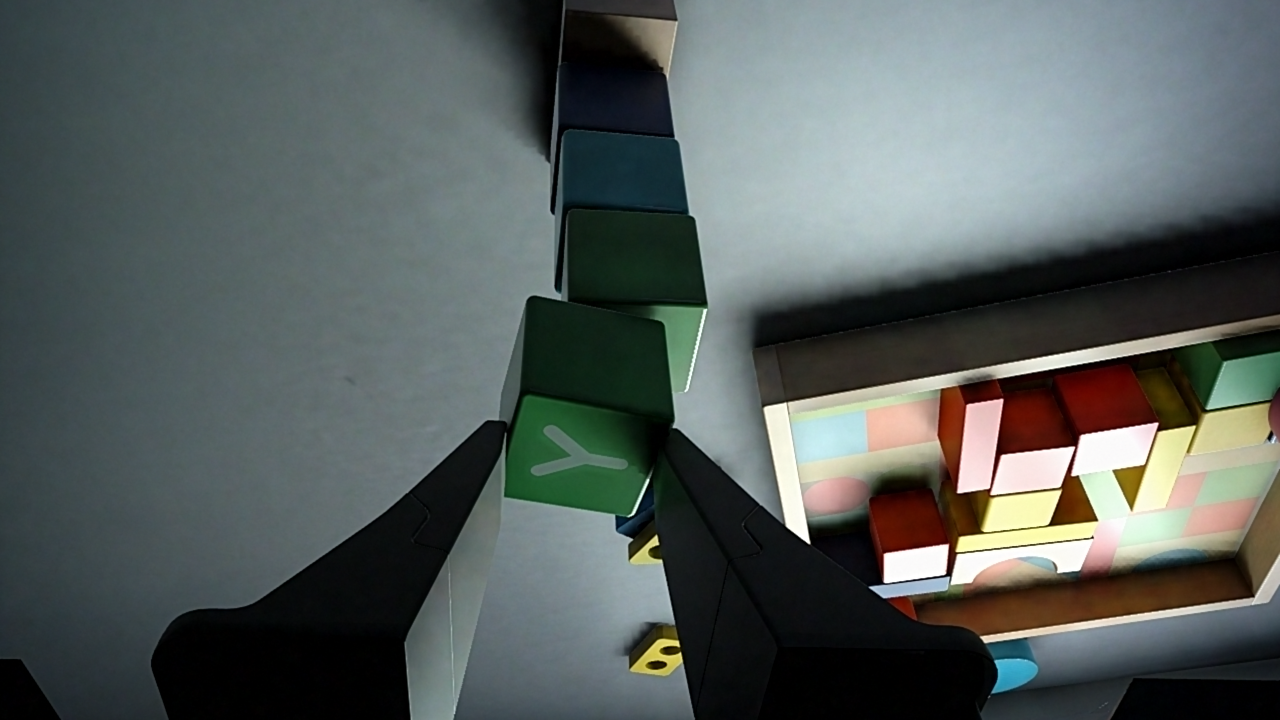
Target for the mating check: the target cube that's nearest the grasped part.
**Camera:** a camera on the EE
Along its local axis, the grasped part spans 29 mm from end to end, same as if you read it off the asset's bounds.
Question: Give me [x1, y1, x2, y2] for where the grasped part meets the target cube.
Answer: [370, 200, 860, 690]
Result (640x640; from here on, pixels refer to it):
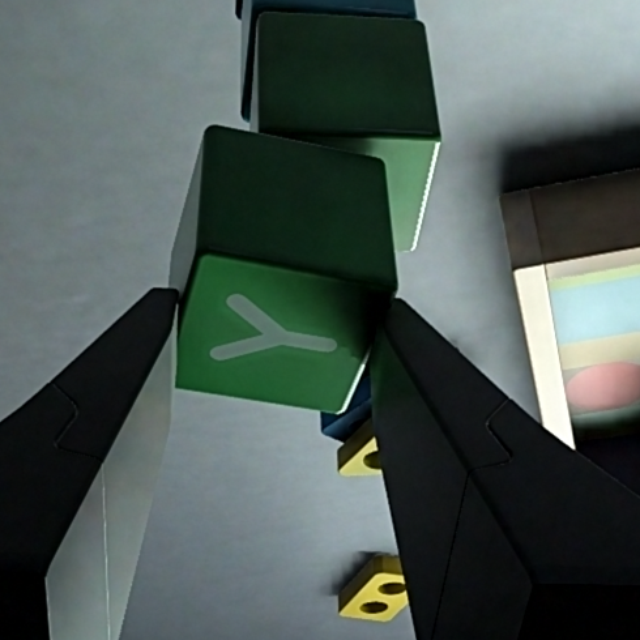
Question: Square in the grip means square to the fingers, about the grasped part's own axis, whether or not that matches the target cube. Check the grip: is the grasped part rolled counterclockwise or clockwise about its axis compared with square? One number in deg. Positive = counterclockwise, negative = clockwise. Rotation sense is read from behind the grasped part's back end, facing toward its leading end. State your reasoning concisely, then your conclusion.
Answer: Across its leading end, its midline runs from (187, 190) to (361, 224)
Square in the fingers, that would run from (185, 203) to (365, 211)
So it's rolled about 11° clockwise
Answer: -11
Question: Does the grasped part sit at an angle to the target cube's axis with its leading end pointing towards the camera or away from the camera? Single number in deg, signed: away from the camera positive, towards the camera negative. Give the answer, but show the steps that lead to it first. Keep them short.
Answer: Leading end at (275, 207)
20 mm back along its center line: (275, 293)
If it were straight, that would be at (277, 305)
The difference has a component of 10.9 px towards the camera
At about 4.07 px/mm, that's 10.9 / 4.07 = 2.7 mm
Its back end leans asin(2.7 / 20) = 8° that way, so its leading end points away from the camera
Answer: 8
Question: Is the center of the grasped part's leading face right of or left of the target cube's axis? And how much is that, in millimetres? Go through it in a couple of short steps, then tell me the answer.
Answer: Leading end at (275, 207), target cube at (342, 196)
Gap along the axis ≈ 2.6 mm
Pushed straight on, it lands at (275, 195)
Its miss has a component of 66.7 px left
Scale that way ≈ 6.1 px/mm
Offset = 66.7 / 6.1 = 10.9 mm
Answer: 10.9 mm left
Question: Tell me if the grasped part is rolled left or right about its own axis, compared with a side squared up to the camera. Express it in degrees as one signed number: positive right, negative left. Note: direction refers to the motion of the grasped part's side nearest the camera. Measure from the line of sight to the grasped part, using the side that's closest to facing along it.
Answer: 14
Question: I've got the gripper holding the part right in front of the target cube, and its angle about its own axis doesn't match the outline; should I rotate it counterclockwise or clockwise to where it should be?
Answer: Rotate it 10° counterclockwise.
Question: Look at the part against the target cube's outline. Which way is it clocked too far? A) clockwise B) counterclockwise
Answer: A
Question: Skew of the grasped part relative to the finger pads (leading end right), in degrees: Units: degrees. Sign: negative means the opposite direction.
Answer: 0
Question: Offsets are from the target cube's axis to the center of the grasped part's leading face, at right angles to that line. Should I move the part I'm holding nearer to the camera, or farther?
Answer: I should move it farther.
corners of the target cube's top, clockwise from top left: (257, 128), (445, 136), (417, 255), (248, 250)
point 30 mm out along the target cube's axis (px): (352, 345)
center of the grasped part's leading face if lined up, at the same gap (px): (343, 207)
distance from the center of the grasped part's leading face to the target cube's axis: 11.0 mm
